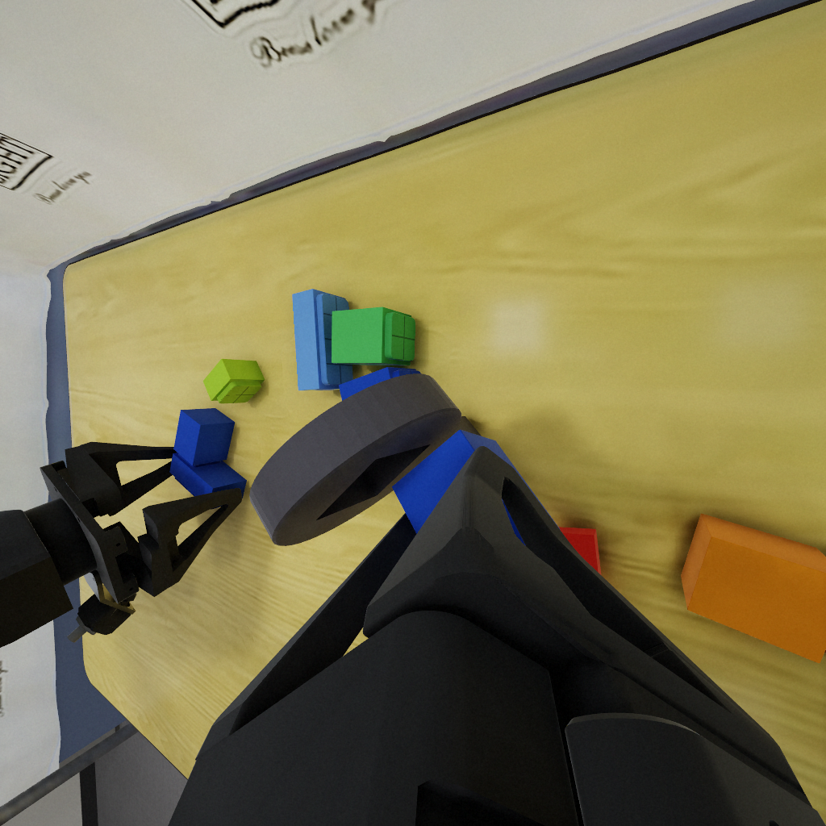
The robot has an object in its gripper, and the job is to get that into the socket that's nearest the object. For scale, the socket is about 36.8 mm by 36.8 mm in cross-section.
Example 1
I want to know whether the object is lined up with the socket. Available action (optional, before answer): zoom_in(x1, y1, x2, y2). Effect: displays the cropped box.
zoom_in(260, 310, 580, 630)
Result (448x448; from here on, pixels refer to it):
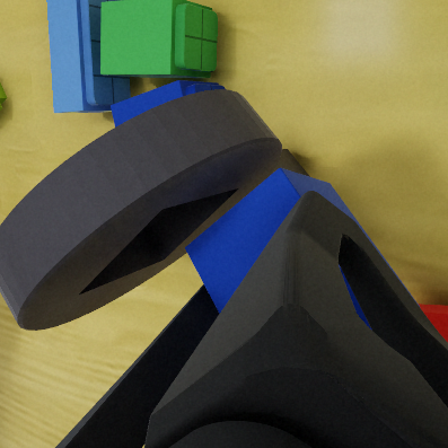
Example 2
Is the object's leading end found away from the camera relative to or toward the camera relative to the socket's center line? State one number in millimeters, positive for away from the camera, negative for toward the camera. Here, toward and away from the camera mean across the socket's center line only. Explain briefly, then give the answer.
Leading end at (261, 213), socket at (163, 238)
Gap along the axis ≈ 11.1 mm
Pushed straight in, it lands at (235, 180)
Its miss has a component of 4.1 px toward the camera
Scale that way ≈ 0.82 px/mm
Offset = 4.1 / 0.82 = 5.0 mm
So: -5.0
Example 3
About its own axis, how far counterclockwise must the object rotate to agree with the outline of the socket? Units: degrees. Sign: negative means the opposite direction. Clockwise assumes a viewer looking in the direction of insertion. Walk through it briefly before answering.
Across its leading end, its midline runs from (218, 248) to (307, 175)
Matched to the socket, that would run from (222, 248) to (303, 174)
So it's rolled about 7° clockwise
So: 7
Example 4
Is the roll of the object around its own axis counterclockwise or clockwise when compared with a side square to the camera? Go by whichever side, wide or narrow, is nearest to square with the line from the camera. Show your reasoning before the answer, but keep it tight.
Across its leading end, its midline runs from (218, 248) to (307, 175)
Square to the camera, that would run from (209, 246) to (312, 180)
So it's rolled about 21° counterclockwise
So: Counterclockwise
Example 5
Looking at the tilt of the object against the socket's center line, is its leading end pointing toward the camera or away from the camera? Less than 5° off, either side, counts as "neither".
Away
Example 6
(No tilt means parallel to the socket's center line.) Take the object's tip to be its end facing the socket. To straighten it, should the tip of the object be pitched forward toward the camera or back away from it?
The tip should be pitched forward toward the camera.
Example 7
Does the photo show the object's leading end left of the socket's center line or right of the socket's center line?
Right
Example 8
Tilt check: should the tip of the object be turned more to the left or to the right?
left
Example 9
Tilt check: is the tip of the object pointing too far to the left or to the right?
right
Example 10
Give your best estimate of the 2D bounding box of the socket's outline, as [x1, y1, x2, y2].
[77, 187, 239, 295]
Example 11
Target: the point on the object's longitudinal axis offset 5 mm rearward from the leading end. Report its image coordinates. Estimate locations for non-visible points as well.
(271, 229)
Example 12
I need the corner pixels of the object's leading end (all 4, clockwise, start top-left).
(183, 247), (279, 166), (330, 182), (246, 249)
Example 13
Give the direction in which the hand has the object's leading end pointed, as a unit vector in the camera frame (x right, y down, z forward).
[-0.47, -0.75, 0.46]
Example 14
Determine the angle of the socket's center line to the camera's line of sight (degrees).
78
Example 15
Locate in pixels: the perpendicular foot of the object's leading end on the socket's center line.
(186, 272)
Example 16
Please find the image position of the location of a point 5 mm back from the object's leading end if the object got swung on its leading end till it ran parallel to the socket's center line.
(272, 228)
